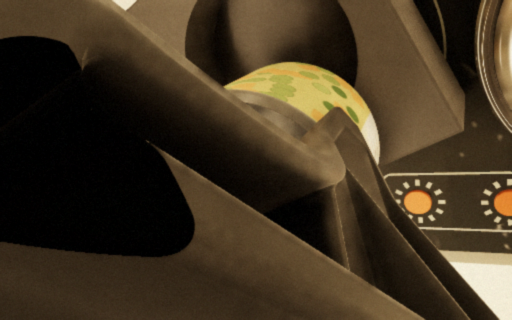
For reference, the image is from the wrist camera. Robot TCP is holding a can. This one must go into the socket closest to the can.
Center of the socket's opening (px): (265, 61)
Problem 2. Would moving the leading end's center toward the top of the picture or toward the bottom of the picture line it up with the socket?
Up
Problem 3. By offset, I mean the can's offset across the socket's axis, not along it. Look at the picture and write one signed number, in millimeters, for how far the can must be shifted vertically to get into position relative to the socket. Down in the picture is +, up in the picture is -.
-30 mm
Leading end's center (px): (293, 146)
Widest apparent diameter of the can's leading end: 168 px
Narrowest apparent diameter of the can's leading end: 153 px
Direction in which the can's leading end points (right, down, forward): [0.34, -0.33, 0.88]
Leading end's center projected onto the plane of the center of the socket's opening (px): (296, 143)
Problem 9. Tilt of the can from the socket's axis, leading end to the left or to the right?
Left
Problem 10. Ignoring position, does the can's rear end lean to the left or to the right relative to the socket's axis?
Right
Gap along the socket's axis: 4 mm
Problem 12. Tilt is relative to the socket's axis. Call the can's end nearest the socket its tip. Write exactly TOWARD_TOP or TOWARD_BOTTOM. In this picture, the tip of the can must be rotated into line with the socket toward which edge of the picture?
TOWARD_TOP
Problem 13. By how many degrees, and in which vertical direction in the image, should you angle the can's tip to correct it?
5° up
